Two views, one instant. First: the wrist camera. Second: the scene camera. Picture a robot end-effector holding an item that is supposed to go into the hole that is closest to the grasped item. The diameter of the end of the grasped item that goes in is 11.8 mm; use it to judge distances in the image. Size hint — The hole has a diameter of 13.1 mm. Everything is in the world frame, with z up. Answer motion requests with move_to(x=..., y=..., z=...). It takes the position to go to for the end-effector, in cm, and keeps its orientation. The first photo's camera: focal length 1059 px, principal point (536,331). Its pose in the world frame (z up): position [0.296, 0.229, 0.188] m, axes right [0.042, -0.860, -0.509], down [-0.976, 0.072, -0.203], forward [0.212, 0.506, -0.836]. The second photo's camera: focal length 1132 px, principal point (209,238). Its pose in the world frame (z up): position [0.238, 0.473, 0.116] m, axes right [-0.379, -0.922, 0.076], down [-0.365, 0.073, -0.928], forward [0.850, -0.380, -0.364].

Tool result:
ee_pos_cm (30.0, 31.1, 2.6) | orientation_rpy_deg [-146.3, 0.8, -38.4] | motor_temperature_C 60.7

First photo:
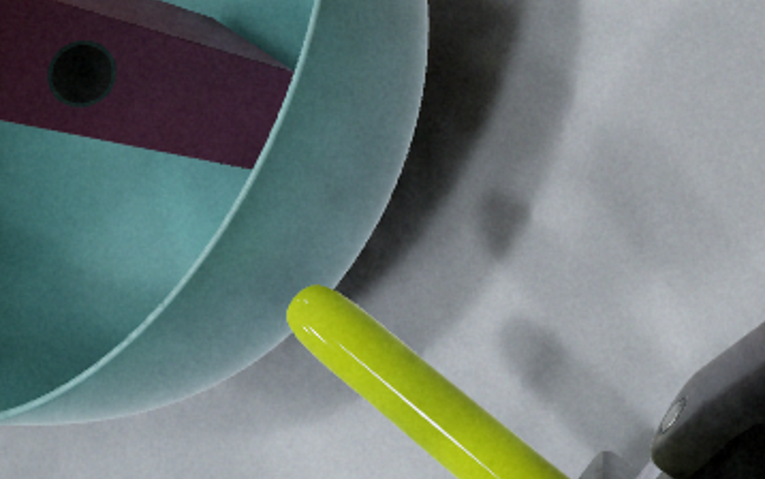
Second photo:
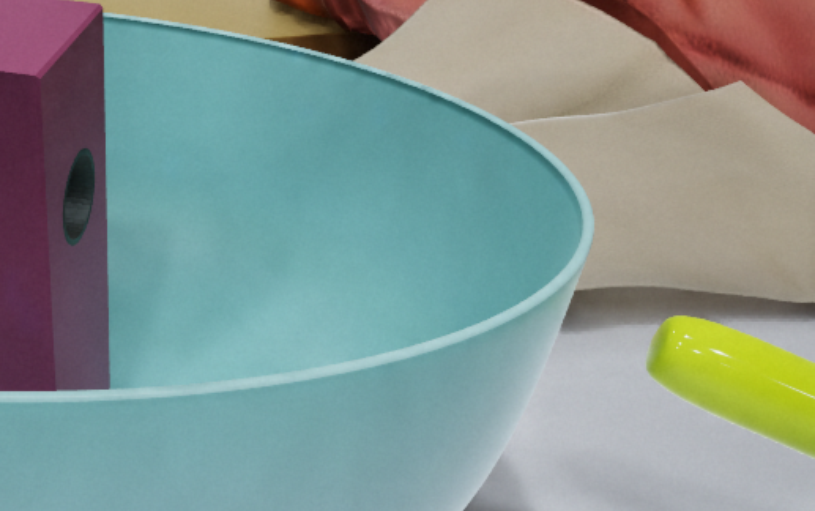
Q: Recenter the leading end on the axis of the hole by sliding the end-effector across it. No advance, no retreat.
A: move_to(x=30.7, y=30.6, z=3.1)

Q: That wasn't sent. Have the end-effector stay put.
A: move_to(x=30.0, y=31.1, z=2.6)

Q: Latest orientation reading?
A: [-146.3, 0.8, -38.4]
